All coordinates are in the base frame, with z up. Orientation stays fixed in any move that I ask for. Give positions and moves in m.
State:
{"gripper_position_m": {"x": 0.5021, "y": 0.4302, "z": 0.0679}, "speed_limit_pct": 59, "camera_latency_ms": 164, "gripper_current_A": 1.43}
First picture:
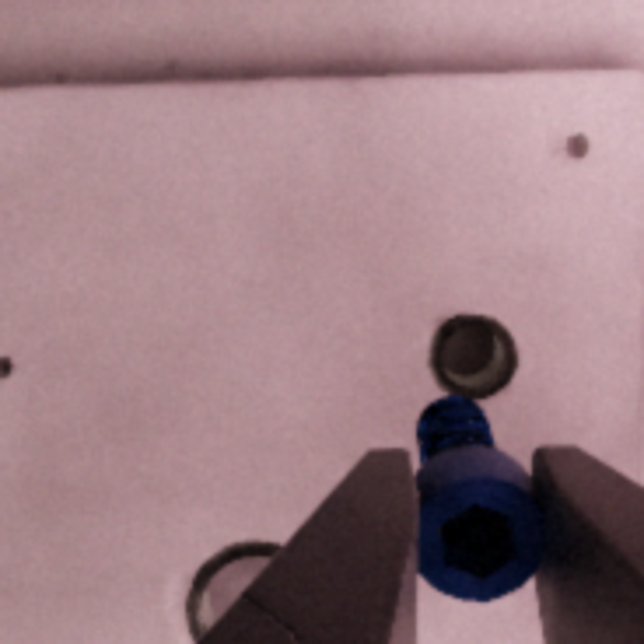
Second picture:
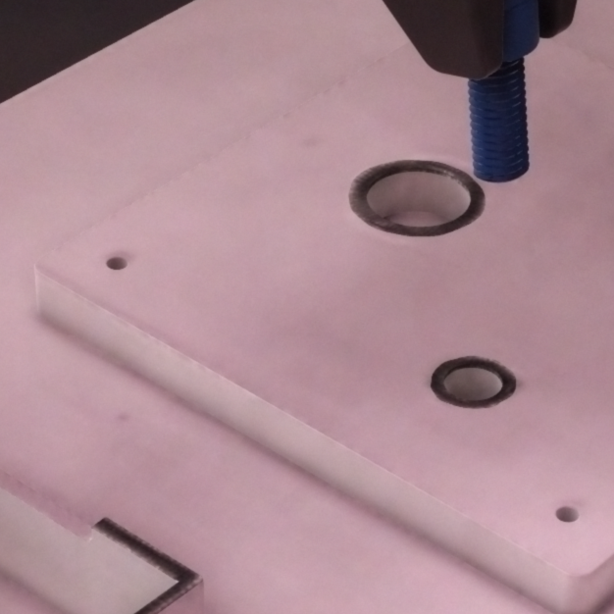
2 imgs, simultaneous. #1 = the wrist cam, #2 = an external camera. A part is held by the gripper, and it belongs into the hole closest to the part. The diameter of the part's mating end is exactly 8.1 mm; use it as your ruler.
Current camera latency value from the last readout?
164 ms
